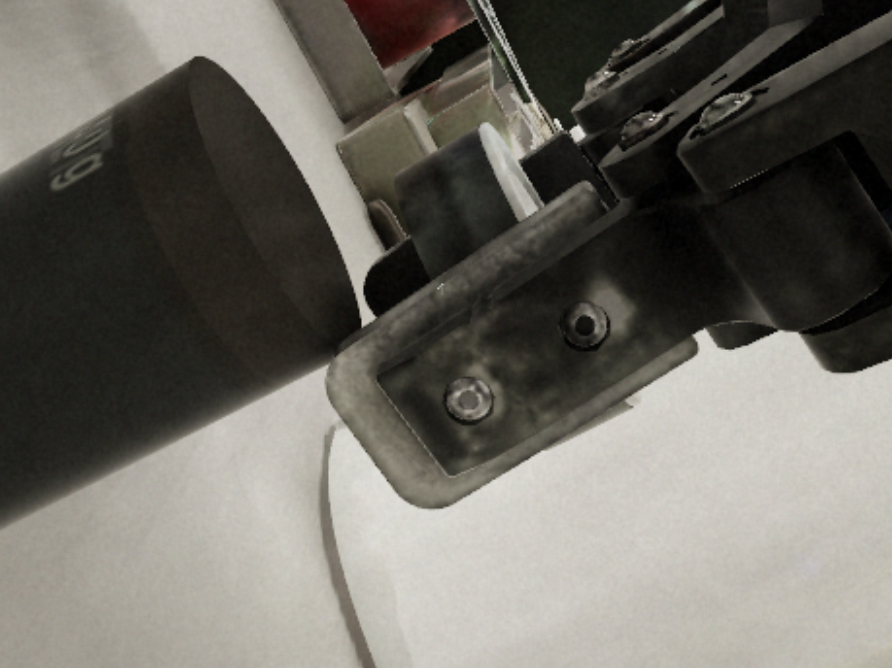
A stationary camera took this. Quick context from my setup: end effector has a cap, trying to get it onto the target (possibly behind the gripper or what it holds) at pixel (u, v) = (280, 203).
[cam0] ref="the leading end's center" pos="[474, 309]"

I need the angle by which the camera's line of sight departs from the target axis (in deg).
76.7 degrees
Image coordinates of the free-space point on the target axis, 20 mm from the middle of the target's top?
[425, 122]
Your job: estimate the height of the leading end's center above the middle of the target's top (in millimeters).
13 mm
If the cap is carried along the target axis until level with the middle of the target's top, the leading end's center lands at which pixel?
[385, 354]
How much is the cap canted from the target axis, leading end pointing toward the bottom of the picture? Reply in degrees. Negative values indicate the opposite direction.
1.5
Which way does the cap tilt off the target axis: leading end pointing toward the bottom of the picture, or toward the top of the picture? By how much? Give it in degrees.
down, 1.5 degrees
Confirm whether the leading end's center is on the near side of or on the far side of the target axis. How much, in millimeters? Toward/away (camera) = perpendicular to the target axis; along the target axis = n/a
far side, 13 mm
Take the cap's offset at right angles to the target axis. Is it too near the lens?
No
